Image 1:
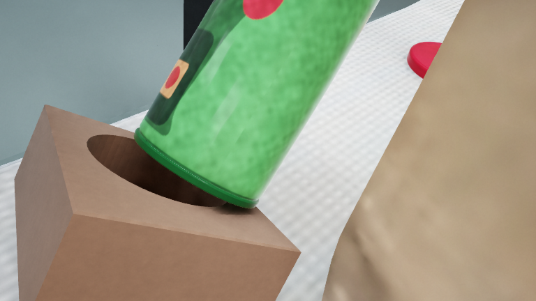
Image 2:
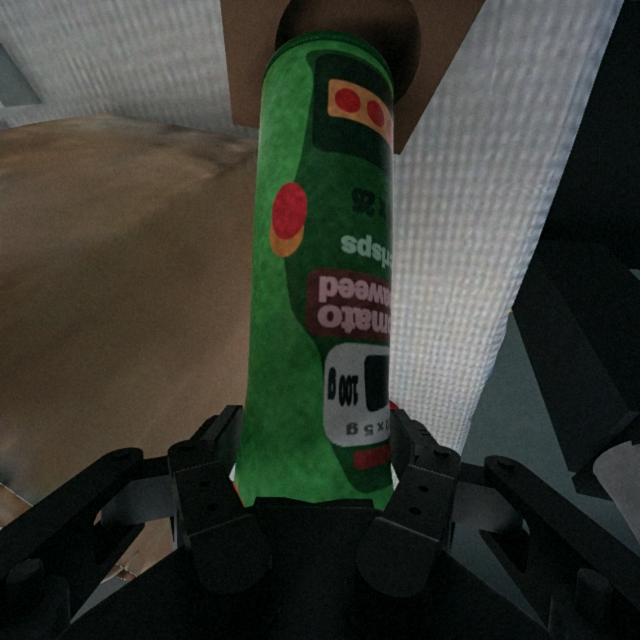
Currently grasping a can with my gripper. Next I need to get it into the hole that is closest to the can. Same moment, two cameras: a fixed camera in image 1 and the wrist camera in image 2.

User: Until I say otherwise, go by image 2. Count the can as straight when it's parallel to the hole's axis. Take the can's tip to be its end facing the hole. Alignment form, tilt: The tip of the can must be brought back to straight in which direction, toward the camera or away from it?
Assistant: The tip must be brought back 8° away from the camera.

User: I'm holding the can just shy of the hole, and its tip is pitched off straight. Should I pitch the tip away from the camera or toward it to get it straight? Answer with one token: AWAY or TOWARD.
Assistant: AWAY

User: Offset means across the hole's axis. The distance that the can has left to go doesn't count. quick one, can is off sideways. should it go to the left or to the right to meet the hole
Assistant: to the right

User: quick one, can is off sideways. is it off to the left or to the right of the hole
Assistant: to the left

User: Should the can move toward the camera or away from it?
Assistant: toward
